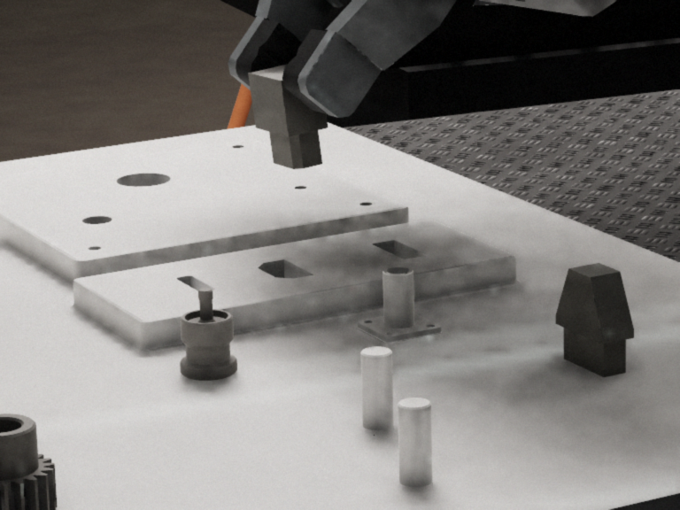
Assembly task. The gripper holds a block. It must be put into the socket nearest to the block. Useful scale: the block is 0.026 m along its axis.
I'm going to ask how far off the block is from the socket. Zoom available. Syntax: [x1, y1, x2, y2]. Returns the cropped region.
[140, 90, 420, 370]
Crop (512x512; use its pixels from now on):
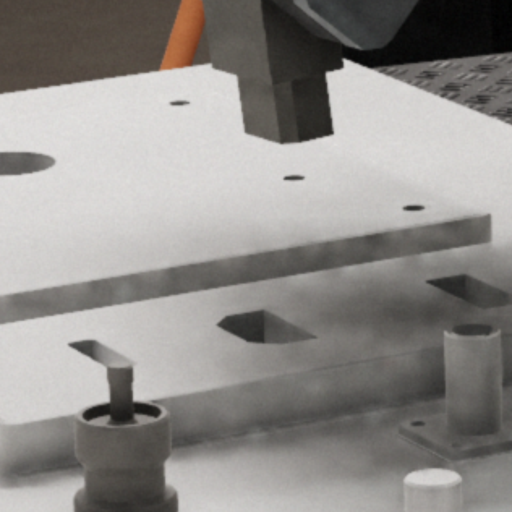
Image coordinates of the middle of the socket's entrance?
(262, 327)
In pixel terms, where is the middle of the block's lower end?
(286, 133)
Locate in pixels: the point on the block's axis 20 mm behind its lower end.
(268, 4)
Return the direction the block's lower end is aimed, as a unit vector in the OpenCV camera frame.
[0.13, 0.96, 0.25]
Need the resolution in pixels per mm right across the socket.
6.5
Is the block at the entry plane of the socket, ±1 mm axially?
no
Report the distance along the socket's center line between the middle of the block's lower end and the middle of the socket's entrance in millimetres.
30.9 mm
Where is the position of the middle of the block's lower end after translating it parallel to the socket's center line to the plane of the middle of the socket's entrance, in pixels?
(292, 327)
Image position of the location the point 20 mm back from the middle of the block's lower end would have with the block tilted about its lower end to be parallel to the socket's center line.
(282, 4)
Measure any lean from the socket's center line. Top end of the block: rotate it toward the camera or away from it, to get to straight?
Toward
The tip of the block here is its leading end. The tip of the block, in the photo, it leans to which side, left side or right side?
right
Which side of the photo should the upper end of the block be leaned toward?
The right.
